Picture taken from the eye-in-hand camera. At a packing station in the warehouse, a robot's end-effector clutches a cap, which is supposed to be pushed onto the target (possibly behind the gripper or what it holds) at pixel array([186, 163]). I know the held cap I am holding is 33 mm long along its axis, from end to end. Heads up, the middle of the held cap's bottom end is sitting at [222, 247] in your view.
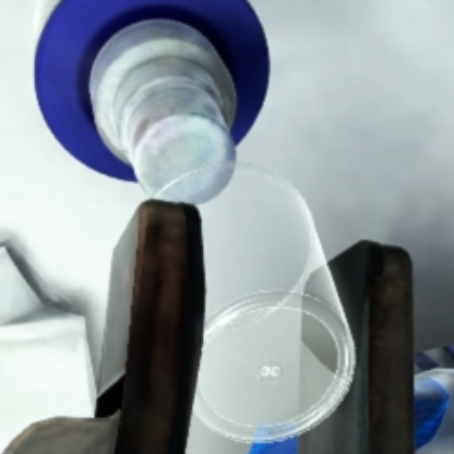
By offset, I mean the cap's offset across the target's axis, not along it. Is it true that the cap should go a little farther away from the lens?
No
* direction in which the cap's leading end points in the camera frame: [-0.16, -0.42, 0.89]
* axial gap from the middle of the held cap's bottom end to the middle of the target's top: 30 mm
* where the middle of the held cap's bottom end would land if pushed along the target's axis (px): [193, 173]
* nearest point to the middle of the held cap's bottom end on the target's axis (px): [214, 236]
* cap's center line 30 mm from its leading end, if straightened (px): [264, 355]
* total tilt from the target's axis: 1°
